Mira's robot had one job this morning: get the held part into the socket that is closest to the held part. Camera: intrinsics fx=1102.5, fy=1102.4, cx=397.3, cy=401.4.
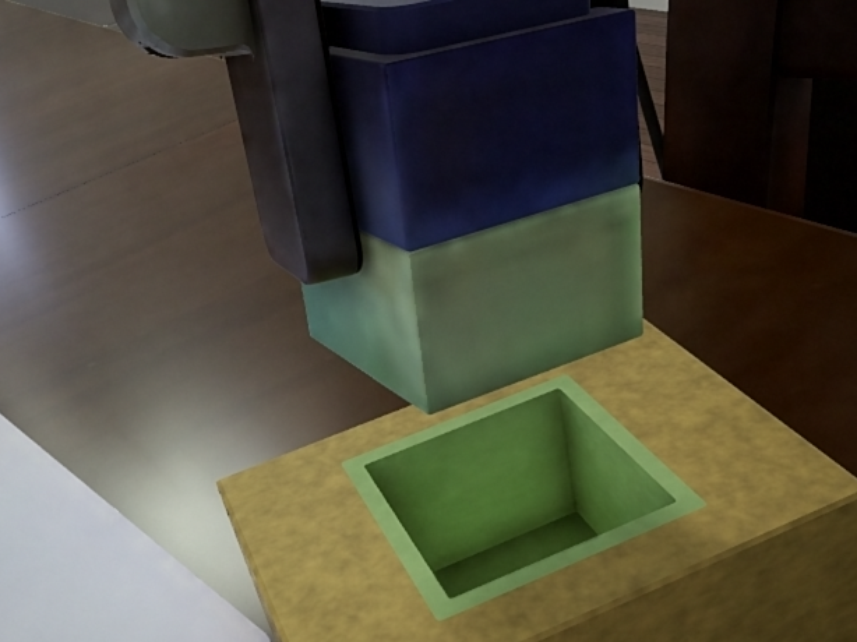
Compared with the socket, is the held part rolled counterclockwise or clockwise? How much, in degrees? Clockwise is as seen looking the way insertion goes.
10° counterclockwise
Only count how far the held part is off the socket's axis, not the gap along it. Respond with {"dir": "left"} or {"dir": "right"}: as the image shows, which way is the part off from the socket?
{"dir": "left"}
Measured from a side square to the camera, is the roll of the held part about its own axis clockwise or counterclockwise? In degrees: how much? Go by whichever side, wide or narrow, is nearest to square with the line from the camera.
31° counterclockwise
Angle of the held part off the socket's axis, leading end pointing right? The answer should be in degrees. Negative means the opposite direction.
-5
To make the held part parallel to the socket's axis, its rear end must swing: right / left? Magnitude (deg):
5° left
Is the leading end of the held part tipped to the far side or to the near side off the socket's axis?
near side
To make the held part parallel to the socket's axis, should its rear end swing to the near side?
yes
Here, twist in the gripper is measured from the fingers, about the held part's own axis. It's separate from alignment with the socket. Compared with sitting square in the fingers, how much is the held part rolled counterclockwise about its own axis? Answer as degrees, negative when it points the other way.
9
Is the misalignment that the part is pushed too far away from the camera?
Yes
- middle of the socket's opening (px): [510, 482]
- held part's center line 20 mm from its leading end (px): [454, 187]
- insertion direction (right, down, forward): [0.20, 0.81, 0.55]
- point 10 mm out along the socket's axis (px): [499, 425]
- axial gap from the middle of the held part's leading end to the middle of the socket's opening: 24.0 mm
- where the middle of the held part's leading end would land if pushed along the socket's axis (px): [496, 478]
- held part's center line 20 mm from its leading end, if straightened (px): [442, 196]
